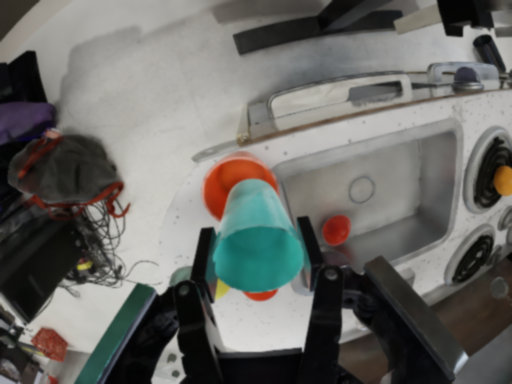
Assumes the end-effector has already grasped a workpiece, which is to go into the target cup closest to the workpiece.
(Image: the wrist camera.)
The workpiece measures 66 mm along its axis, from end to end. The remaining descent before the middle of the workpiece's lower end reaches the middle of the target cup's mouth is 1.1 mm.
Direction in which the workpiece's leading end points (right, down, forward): [-0.06, -0.45, 0.89]
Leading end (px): (252,200)
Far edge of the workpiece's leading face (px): (252,221)
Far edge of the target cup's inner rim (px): (241,225)
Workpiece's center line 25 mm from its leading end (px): (254,219)
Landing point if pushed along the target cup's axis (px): (252,200)

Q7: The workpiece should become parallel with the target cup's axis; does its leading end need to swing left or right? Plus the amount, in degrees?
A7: 1° right

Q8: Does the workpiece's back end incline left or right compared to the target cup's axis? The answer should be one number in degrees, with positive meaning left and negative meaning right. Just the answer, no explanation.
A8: -1
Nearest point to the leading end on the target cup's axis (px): (240,195)

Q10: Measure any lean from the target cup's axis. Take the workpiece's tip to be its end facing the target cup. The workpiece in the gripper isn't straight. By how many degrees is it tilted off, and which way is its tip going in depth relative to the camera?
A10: 2°, tip toward the camera
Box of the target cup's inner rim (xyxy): [204, 159, 276, 225]
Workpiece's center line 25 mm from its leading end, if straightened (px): (253,218)

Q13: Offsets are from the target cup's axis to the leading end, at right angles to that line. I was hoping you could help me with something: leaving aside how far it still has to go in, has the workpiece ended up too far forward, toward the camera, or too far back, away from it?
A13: back

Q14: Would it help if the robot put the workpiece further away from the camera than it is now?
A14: No
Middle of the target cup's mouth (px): (240,194)
